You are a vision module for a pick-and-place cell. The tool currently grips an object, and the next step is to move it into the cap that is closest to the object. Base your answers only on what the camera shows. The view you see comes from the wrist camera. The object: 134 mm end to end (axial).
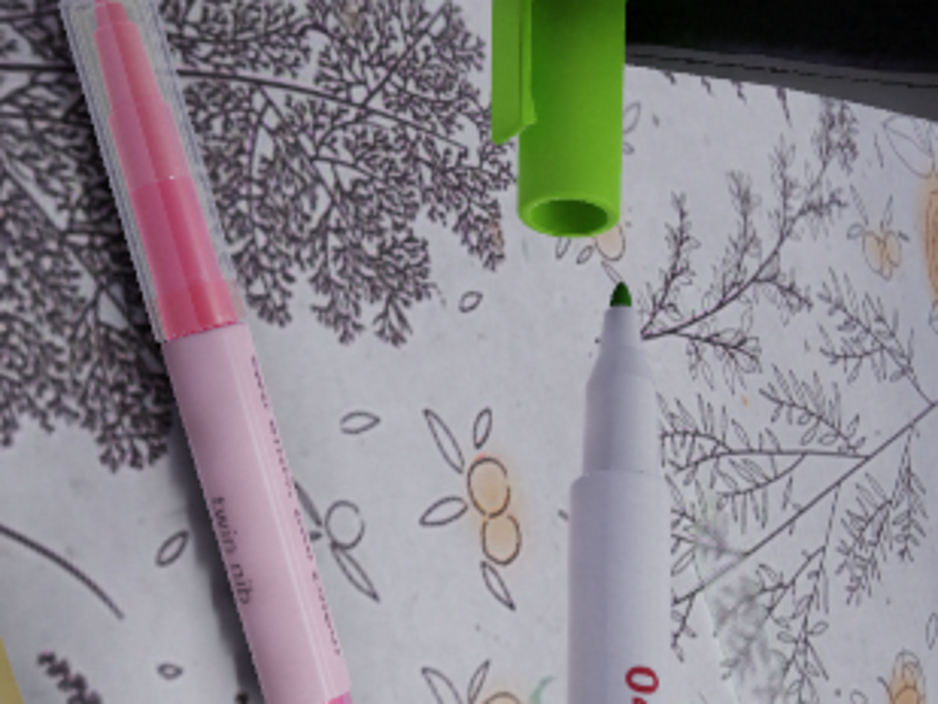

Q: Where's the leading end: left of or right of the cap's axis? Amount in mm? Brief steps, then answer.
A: Leading end at (621, 282), cap at (568, 216)
Gap along the axis ≈ 7.4 mm
Pushed straight in, it lands at (622, 218)
Its miss has a component of 53.8 px right
Scale that way ≈ 9.33 px/mm
Offset = 53.8 / 9.33 = 5.8 mm
=> 5.8 mm right
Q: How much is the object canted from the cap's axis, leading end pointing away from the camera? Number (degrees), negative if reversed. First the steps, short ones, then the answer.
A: If it were straight, the object would be seen about 68° from end-on
It's seen about 61° from end-on
Its tail end leans 68 - 61 = 7° closer to the camera, so its leading end points farther from the camera
=> 7
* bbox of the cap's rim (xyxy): [529, 199, 607, 232]
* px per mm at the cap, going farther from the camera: 3.9
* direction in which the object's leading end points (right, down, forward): [0.02, -0.93, 0.35]
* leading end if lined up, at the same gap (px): (567, 281)
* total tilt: 7°
